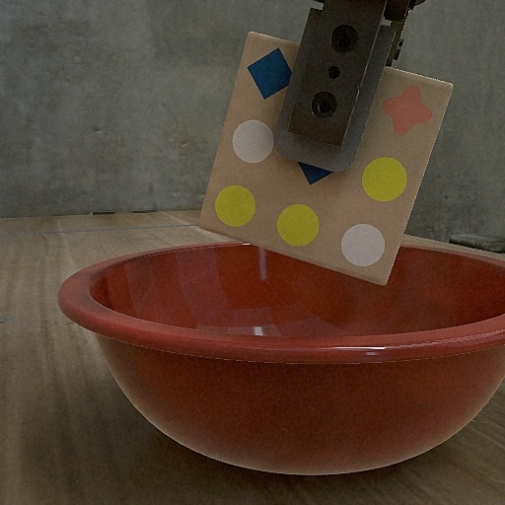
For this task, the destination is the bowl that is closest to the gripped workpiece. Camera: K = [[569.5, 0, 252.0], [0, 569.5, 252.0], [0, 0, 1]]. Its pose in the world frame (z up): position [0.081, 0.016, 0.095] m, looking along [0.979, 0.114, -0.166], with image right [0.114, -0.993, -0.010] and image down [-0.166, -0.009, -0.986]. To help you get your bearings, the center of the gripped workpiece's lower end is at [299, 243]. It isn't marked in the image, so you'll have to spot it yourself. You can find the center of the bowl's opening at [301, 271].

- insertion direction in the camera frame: [0.01, 0.99, 0.17]

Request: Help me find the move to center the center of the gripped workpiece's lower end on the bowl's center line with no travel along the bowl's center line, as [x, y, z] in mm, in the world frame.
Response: [13.1, -0.3, 0.0]
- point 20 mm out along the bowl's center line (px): [301, 215]

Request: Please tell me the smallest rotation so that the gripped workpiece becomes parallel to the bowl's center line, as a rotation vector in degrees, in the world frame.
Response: [-16, 1, 0]

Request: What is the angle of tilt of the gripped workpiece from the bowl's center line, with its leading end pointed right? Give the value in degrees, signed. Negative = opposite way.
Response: -16

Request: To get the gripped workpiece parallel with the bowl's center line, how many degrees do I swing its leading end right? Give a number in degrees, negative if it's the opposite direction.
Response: 16
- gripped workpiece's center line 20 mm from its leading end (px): [317, 185]

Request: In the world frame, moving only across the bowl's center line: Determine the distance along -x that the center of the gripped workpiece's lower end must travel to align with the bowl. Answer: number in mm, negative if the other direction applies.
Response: -13
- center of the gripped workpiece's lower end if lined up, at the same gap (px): [301, 238]

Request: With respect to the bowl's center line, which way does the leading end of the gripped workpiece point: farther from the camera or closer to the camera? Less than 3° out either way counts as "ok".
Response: ok

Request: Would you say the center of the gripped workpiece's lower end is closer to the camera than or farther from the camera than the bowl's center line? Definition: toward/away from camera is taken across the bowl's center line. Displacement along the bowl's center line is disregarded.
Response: closer
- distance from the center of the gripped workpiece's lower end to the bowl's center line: 13 mm
